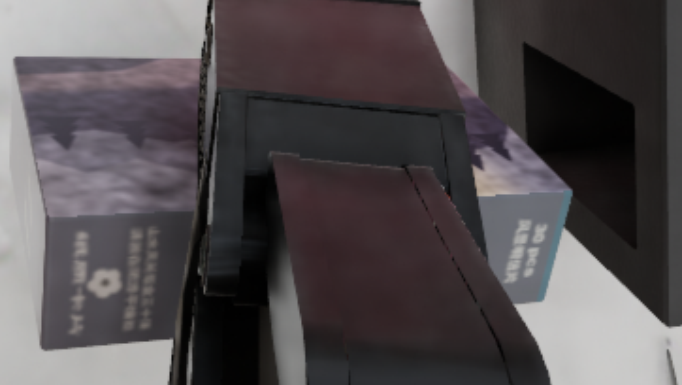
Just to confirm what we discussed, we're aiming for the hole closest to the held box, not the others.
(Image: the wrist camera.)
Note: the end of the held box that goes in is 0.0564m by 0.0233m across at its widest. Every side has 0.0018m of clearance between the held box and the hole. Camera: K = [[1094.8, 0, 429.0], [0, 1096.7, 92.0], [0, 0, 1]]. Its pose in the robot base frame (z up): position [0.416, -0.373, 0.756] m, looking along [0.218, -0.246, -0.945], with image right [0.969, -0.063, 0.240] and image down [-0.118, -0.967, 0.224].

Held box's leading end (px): (490, 170)
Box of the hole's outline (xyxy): [522, 40, 637, 251]
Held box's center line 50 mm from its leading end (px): (241, 180)
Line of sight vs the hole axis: 70°
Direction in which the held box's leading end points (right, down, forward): [0.90, 0.00, 0.43]
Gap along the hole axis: 17.9 mm
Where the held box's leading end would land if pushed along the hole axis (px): (576, 158)
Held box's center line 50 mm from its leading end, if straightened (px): (233, 206)
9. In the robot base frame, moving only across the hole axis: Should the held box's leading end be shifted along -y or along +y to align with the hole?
+y
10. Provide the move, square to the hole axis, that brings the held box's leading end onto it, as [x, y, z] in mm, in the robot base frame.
[0.0, 4.8, -1.3]
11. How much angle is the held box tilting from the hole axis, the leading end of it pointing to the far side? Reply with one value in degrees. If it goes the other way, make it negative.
14
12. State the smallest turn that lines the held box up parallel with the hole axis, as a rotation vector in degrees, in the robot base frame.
[0, -11, 9]
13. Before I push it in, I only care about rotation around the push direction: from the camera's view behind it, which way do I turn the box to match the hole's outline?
Counterclockwise
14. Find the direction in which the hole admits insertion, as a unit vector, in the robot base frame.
[1.00, 0.00, 0.00]
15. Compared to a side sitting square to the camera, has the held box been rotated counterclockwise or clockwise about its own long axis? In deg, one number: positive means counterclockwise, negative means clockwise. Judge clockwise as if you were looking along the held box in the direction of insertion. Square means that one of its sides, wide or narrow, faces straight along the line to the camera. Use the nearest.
-30
